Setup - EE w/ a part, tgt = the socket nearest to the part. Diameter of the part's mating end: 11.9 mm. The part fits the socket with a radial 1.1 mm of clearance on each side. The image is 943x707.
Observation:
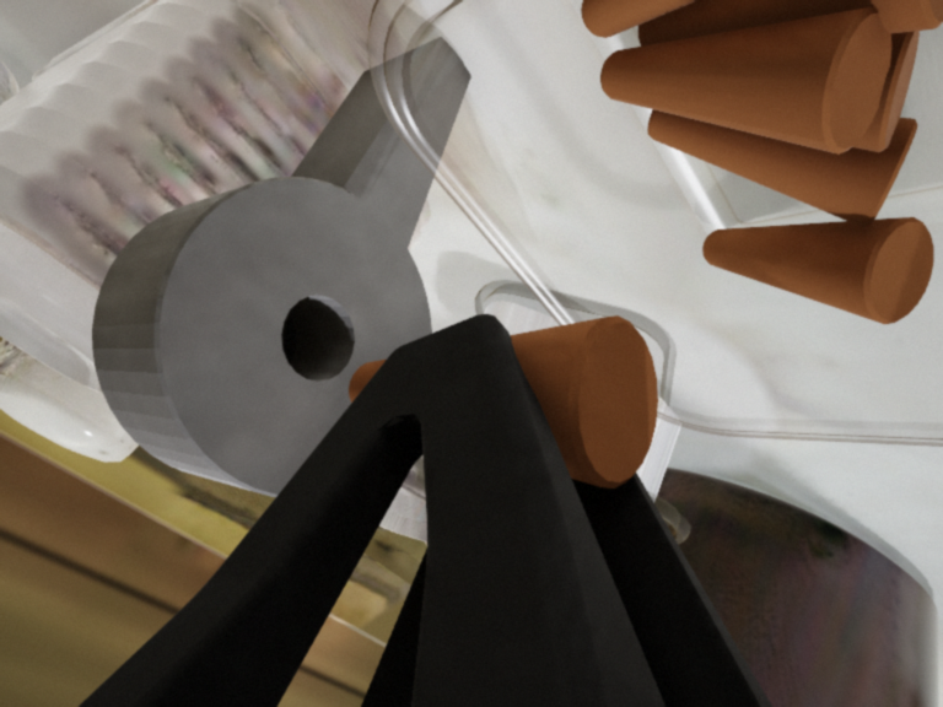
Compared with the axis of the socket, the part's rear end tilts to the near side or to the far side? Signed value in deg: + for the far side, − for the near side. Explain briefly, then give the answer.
Leading end at (366, 389)
30 mm back along its center line: (540, 398)
If it were straight, that would be at (538, 400)
The difference has a component of 2.0 px to the far side
At about 5.46 px/mm, that's 2.0 / 5.46 = 0.4 mm
Its rear end leans asin(0.4 / 30) = 1° that way, so its leading end points to the near side
Answer: 1
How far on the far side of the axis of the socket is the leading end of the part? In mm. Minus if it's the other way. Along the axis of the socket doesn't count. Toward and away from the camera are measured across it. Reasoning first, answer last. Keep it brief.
Leading end at (366, 389), socket at (319, 338)
Gap along the axis ≈ 18.8 mm
Pushed straight in, it lands at (292, 384)
Its miss has a component of 26.3 px to the near side
Scale that way ≈ 5.29 px/mm
Offset = 26.3 / 5.29 = 5.0 mm
Answer: -5.0
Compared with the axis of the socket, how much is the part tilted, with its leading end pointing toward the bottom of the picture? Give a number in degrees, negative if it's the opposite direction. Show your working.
Leading end at (366, 389)
30 mm back along its center line: (540, 398)
If it were straight, that would be at (538, 400)
The difference has a component of 2.3 px toward the top of the picture
At about 9.1 px/mm, that's 2.3 / 9.1 = 0.3 mm
Its rear end leans asin(0.3 / 30) = 1° that way, so its leading end points toward the bottom of the picture
Answer: 1
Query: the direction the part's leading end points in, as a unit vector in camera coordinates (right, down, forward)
[-0.75, 0.01, 0.67]
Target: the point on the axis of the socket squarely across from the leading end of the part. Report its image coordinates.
(394, 336)
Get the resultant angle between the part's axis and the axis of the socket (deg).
1
